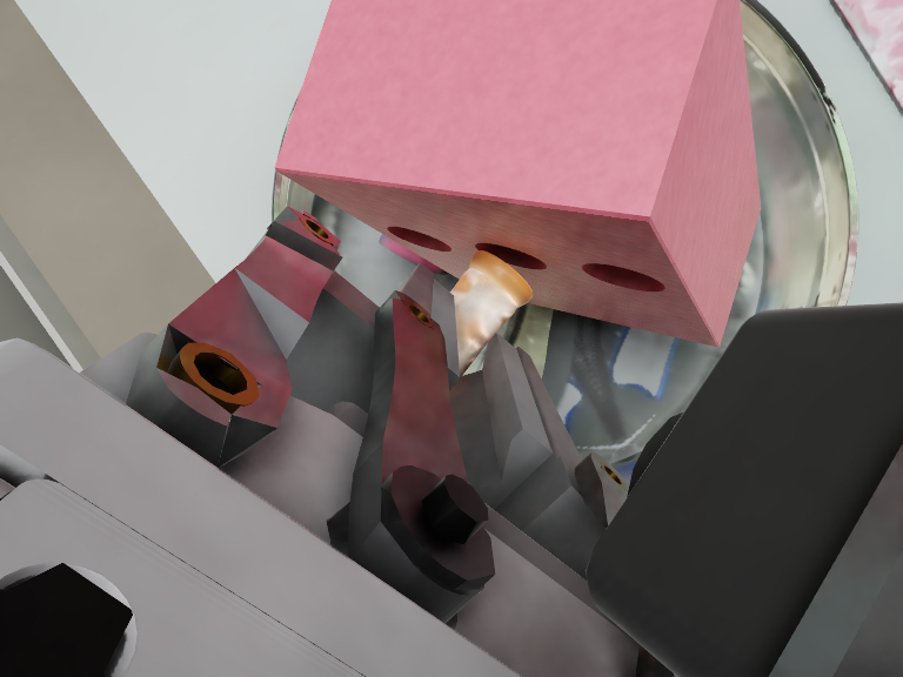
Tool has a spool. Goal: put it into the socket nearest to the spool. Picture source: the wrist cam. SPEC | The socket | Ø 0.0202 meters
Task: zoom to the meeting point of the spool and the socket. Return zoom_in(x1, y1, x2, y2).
zoom_in(390, 180, 580, 370)
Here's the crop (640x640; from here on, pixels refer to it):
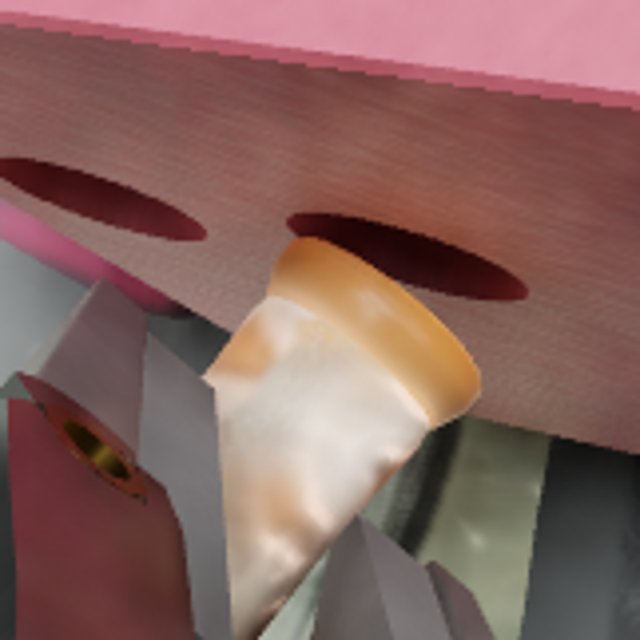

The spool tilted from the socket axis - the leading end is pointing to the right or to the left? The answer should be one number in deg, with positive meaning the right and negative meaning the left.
21

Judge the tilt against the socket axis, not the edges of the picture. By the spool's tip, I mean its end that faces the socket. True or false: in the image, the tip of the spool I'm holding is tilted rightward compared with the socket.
True

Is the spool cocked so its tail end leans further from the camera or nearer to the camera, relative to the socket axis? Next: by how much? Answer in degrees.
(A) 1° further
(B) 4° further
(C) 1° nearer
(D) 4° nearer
D

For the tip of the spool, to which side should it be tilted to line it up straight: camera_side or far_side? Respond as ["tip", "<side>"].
["tip", "camera_side"]

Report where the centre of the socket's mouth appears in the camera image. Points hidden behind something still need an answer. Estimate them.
(406, 258)

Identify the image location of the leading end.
(389, 312)

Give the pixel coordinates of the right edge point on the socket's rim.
(528, 296)

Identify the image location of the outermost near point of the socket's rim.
(415, 232)

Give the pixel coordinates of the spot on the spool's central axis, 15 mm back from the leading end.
(272, 455)

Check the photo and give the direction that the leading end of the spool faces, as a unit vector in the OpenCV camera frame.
[0.63, -0.77, 0.08]

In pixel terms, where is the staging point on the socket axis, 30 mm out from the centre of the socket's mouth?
(293, 613)

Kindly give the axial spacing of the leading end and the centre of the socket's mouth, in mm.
5

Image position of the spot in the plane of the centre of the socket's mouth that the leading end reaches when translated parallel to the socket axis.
(406, 259)

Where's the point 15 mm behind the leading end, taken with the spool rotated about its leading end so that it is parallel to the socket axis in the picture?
(333, 489)
